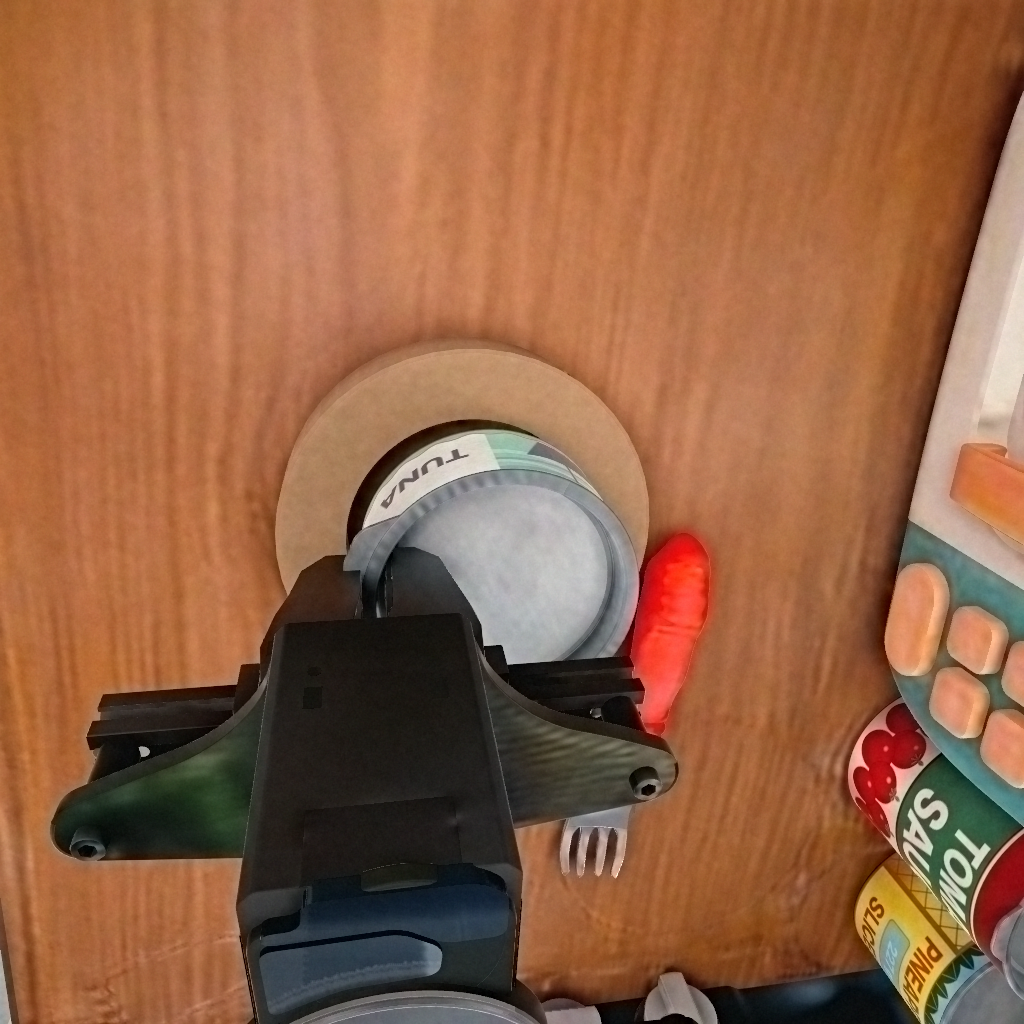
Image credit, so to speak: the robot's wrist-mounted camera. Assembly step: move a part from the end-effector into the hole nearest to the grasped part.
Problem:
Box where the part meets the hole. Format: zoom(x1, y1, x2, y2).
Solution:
zoom(220, 300, 720, 800)
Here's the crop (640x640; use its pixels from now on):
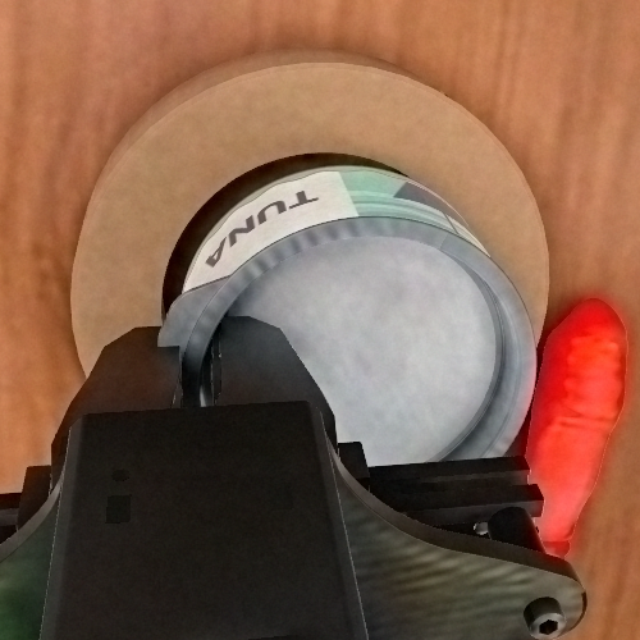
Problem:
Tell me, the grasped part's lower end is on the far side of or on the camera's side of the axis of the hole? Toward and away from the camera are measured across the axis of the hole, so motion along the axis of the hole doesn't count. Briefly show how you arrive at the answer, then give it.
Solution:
Leading end at (337, 310), hole at (320, 305)
Gap along the axis ≈ 9.9 mm
Pushed straight in, it lands at (330, 293)
Its miss has a component of 7.2 px towards the camera
Scale that way ≈ 4.17 px/mm
Offset = 7.2 / 4.17 = 1.7 mm
So: Camera's side
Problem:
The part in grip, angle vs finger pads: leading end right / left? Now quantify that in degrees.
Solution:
1° left
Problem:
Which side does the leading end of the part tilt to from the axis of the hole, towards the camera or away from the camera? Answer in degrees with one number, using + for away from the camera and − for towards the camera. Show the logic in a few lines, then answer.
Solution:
If it were straight, the part would be seen about 24° from end-on
It's seen about 27° from end-on
Its back end leans 27 - 24 = 3° away from the camera, so its leading end points towards the camera
So: -3
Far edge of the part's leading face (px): (382, 431)
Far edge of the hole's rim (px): (368, 432)
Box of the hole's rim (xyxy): [161, 153, 470, 442]
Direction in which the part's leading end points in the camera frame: [-0.19, -0.40, 0.90]
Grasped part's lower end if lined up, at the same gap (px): (326, 322)
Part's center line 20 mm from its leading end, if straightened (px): (352, 349)
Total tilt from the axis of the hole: 4°
